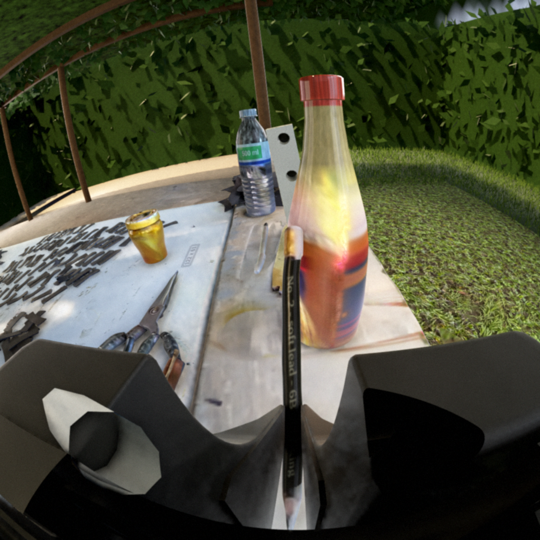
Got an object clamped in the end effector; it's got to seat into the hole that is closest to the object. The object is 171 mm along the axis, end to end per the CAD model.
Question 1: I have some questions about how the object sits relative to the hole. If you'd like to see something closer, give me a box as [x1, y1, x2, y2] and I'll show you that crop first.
[220, 160, 380, 320]
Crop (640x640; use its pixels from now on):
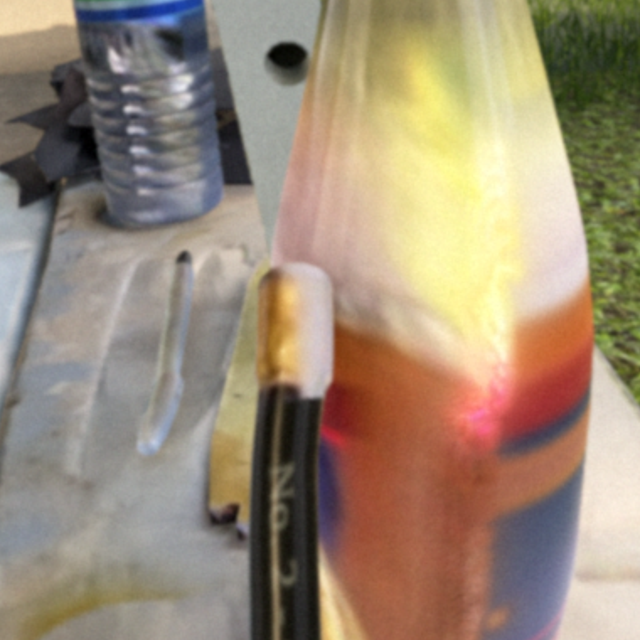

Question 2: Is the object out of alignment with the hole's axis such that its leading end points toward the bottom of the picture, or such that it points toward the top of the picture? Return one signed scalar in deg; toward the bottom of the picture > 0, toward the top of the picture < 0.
-27.5

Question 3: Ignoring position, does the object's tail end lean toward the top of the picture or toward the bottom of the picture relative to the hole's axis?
down

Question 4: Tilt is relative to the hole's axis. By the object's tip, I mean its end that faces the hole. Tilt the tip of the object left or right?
Right

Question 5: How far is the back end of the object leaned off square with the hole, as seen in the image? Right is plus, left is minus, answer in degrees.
1.7°

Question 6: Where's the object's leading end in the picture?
[294, 282]

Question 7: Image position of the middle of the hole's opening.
[287, 64]

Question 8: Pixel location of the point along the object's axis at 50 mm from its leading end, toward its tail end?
[300, 575]

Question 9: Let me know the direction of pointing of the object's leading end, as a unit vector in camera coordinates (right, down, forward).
[0.03, -0.87, 0.50]

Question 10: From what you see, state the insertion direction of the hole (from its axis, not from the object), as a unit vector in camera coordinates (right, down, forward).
[0.07, -0.54, 0.84]

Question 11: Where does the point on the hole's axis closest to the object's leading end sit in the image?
[295, 281]

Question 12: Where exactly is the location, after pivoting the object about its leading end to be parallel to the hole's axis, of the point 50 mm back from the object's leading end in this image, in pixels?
[298, 456]
